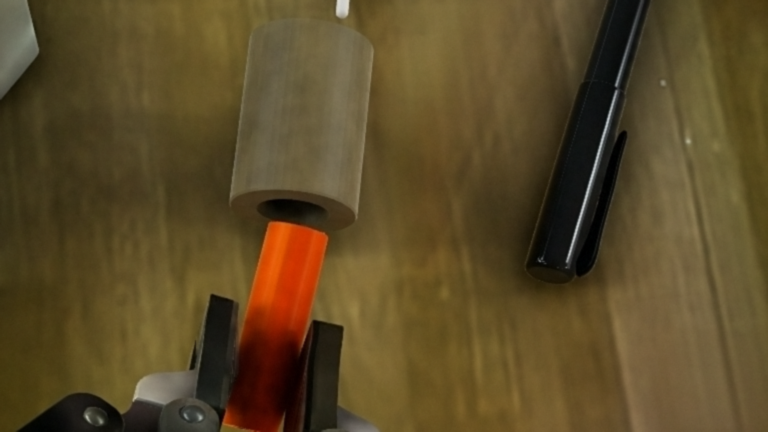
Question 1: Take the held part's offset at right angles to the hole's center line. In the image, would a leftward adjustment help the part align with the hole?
Yes

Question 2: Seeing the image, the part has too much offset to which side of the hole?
The right

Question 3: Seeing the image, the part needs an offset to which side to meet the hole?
The left

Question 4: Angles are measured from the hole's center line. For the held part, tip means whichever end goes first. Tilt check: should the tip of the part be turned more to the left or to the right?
left

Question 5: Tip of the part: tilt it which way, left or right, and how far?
7.4° to the left

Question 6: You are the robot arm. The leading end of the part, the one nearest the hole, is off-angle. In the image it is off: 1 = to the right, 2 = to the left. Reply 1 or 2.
1

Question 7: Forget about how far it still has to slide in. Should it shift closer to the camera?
No

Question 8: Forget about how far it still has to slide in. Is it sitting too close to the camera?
Yes

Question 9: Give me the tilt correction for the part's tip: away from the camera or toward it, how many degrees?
Away from the camera, 10.3°

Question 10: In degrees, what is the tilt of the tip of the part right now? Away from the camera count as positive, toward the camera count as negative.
-10.3°

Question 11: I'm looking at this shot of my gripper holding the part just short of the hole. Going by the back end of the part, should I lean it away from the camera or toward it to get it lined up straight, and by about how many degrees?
Toward the camera, 10.3°
